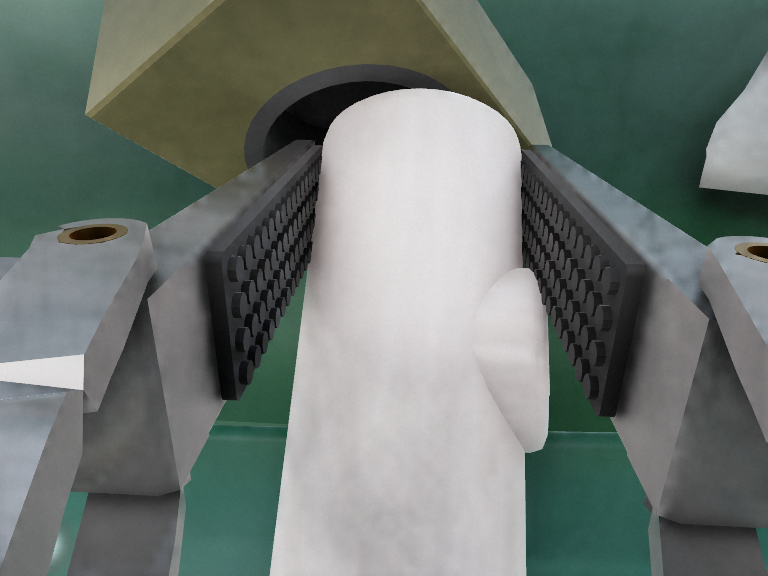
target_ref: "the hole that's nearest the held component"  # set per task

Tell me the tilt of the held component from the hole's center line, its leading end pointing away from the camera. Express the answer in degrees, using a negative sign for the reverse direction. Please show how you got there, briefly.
If it were straight, the held component would be seen about 50° from end-on
It's seen about 56° from end-on
Its tail end leans 56 - 50 = 6° further from the camera, so its leading end points nearer to the camera
So: -6
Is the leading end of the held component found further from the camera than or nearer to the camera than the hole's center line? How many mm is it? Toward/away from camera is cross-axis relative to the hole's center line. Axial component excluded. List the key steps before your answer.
Leading end at [421, 146], hole at [360, 156]
Gap along the axis ≈ 4.4 mm
Pushed straight in, it lands at [418, 131]
Its miss has a component of 14.7 px nearer to the camera
Scale that way ≈ 2.81 px/mm
Offset = 14.7 / 2.81 = 5.2 mm
So: Nearer, 5.2 mm
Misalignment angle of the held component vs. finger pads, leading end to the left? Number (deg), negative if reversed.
-1
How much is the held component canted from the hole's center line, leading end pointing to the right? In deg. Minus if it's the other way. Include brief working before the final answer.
Leading end at [421, 146]
50 mm back along its center line: [409, 357]
If it were straight, that would be at [457, 346]
The difference has a component of 49.0 px to the left
At about 5.06 px/mm, that's 49.0 / 5.06 = 9.7 mm
Its tail end leans asin(9.7 / 50) = 11° that way, so its leading end points to the right
So: 11
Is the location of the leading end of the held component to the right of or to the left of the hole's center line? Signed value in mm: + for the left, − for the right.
-14.6
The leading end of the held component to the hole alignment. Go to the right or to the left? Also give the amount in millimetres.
Left, 14.6 mm
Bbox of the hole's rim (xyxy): [263, 81, 455, 211]
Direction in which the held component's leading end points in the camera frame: [0.07, -0.94, 0.33]
